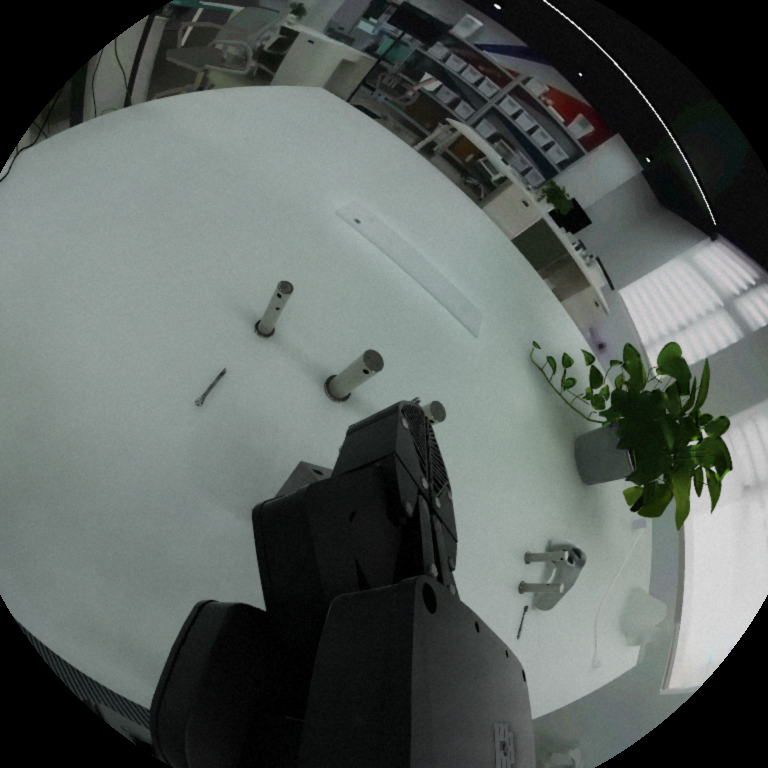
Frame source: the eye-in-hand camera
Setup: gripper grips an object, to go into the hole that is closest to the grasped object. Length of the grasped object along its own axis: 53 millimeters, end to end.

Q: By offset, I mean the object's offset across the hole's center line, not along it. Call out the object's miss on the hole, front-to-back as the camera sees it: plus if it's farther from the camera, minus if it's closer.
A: -4.8 mm
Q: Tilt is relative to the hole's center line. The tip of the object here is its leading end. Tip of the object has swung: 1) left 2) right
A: 1
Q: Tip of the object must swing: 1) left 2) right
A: 2
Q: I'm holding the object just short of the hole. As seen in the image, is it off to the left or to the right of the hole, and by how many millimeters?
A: To the right, 3.4 mm
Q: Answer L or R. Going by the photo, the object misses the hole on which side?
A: R
